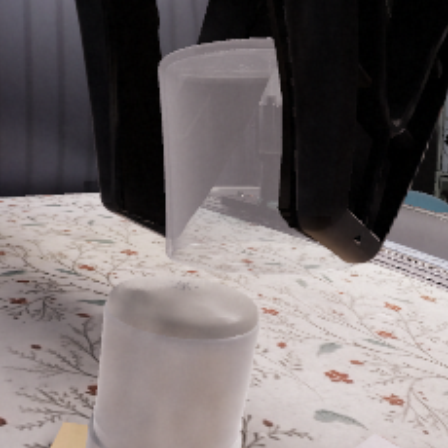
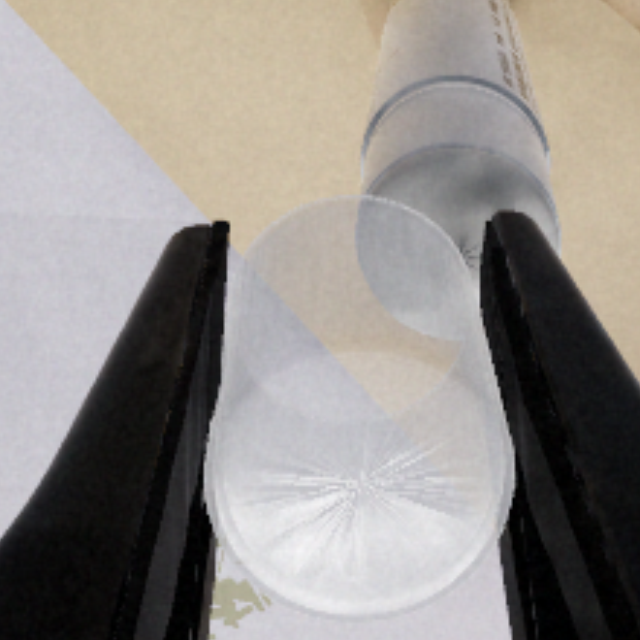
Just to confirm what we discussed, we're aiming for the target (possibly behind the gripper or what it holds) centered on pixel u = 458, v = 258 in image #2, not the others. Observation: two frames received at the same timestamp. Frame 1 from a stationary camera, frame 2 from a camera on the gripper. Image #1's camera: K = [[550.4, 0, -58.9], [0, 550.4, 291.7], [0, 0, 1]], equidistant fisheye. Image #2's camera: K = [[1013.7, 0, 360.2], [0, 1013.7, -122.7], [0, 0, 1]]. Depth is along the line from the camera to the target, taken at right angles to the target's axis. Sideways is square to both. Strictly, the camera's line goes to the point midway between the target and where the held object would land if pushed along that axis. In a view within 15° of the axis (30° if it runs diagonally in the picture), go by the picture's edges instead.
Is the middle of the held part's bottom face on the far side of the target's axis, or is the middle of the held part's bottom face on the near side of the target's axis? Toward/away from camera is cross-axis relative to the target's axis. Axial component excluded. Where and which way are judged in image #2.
Far side
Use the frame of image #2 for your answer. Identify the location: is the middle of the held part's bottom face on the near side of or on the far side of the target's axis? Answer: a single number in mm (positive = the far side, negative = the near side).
3.2
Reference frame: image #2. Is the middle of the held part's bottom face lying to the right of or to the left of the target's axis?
Left
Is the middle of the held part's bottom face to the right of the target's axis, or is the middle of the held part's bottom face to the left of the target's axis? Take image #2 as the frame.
Left
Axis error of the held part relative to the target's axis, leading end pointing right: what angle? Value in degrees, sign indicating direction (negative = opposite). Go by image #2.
-7
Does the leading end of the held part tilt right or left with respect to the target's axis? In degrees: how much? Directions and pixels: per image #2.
Left, 7 degrees
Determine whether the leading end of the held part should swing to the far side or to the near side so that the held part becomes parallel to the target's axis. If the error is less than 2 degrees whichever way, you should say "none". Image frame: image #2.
none
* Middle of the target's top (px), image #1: (185, 285)
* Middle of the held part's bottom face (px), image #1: (262, 255)
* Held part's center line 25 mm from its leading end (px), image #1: (252, 60)
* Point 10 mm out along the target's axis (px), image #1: (190, 216)
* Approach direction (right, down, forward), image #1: [0.03, 0.95, 0.31]
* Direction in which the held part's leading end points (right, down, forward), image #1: [0.09, 0.97, 0.21]
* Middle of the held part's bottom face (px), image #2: (351, 312)
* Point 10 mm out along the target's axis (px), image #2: (459, 310)
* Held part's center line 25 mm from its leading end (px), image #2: (360, 486)
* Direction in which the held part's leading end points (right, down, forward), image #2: [-0.04, -0.13, 0.99]
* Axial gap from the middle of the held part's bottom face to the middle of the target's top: 6.8 mm
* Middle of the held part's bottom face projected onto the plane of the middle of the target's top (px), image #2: (357, 277)
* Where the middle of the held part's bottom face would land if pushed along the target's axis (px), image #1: (255, 305)
